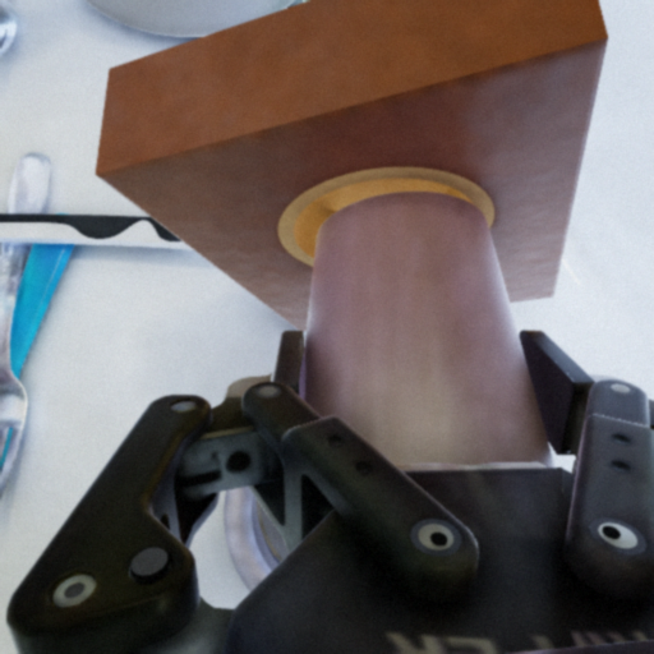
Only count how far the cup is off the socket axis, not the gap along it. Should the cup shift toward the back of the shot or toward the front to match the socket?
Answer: Toward the back
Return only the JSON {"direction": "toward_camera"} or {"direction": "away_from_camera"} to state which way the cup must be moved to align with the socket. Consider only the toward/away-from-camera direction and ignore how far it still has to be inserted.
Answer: {"direction": "away_from_camera"}
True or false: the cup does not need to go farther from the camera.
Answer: False
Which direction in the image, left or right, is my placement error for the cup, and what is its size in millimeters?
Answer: Right, 5.3 mm
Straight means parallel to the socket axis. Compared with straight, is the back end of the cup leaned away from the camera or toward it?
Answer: Away from the camera
